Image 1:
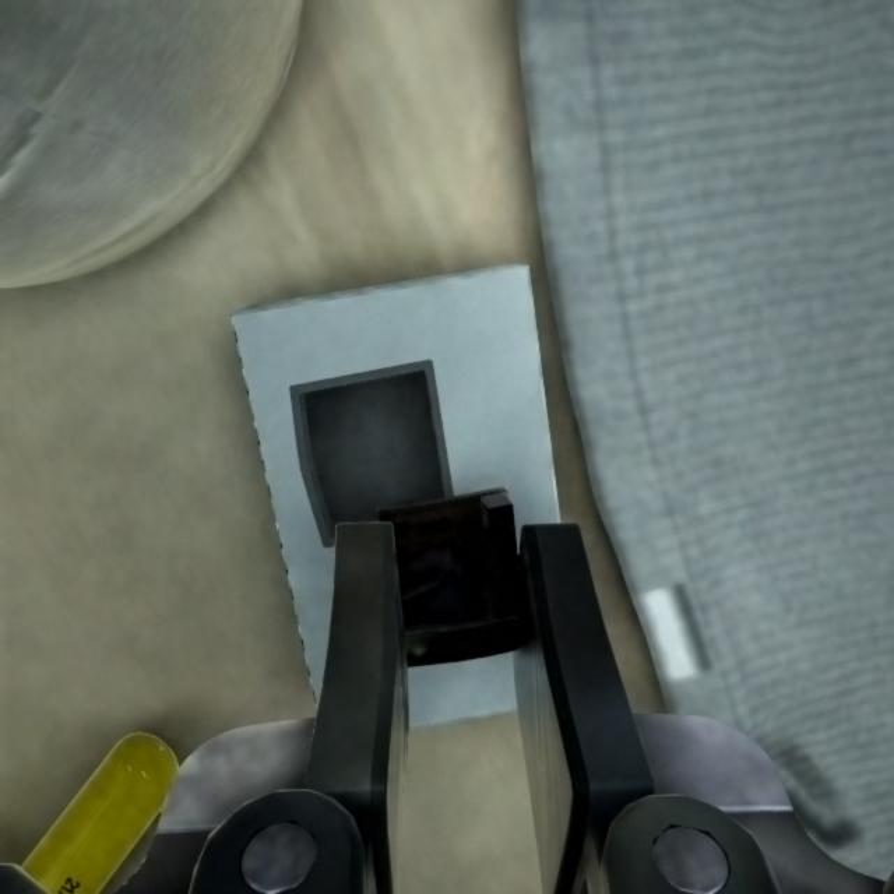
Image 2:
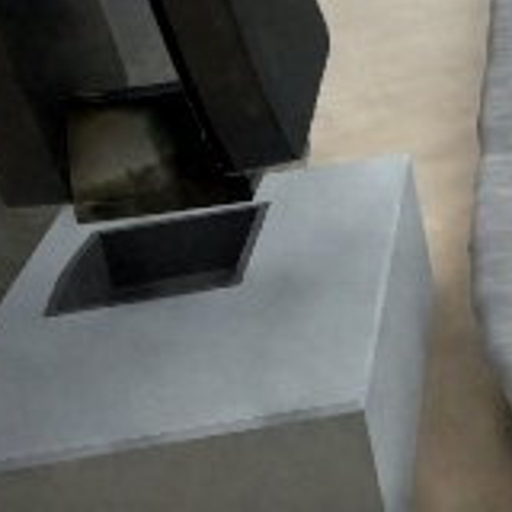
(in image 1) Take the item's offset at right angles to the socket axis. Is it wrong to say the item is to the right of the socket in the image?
No
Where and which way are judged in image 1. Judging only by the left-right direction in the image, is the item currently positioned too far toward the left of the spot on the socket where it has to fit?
No
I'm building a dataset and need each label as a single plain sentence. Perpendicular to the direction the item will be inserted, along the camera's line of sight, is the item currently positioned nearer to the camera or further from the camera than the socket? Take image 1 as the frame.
It is positioned further from the camera.
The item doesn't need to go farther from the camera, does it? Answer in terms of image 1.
No, it doesn't.
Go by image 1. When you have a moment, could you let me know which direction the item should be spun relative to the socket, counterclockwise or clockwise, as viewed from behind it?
Counterclockwise
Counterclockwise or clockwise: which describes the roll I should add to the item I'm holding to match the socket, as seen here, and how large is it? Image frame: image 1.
Counterclockwise, 2°.
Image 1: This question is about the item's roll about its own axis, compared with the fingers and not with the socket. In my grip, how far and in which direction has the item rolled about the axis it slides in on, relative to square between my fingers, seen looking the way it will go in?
6° counterclockwise
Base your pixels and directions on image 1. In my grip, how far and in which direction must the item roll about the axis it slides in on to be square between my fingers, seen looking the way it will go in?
6° clockwise
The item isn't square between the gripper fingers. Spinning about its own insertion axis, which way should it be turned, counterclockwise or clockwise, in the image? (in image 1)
clockwise
